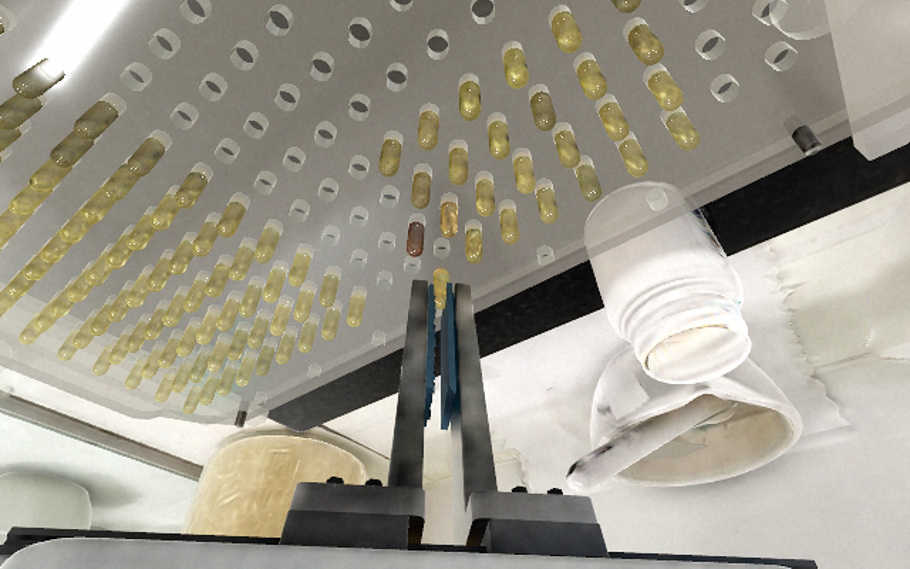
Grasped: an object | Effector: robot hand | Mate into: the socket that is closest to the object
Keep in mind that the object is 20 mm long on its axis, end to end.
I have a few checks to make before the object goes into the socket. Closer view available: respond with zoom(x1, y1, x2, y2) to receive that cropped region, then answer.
zoom(350, 180, 500, 330)
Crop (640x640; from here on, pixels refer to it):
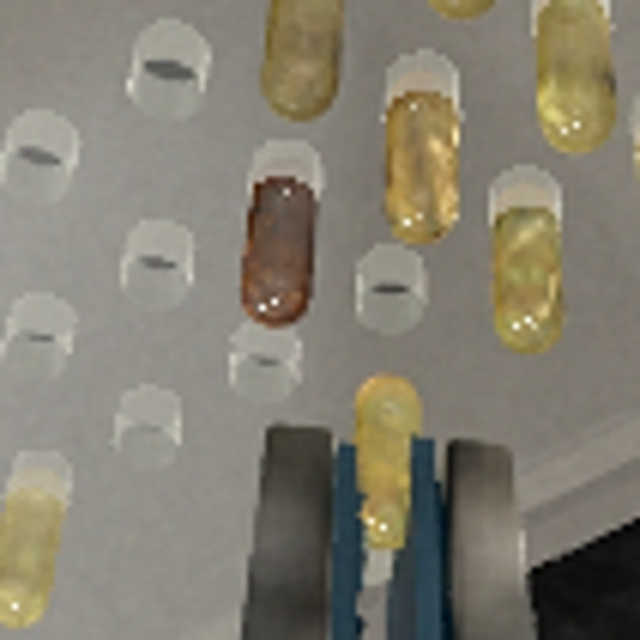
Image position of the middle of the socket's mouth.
(389, 308)
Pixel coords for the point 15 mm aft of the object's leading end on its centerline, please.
(384, 503)
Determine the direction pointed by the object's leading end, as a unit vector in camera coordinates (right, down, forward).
[0.00, -0.72, 0.70]
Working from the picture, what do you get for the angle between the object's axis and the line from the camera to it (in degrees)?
44.3 degrees
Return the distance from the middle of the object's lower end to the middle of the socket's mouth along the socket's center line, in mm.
4.7 mm
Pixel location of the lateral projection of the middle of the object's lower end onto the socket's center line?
(388, 343)
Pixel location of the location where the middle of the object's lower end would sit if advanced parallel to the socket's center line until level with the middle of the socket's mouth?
(389, 348)
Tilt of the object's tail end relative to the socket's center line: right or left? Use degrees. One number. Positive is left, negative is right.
0.0
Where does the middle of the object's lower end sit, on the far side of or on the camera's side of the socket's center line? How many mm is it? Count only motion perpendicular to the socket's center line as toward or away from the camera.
far side, 5.1 mm
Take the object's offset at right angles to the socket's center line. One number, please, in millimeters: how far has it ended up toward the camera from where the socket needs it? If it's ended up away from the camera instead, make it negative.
-5.1 mm
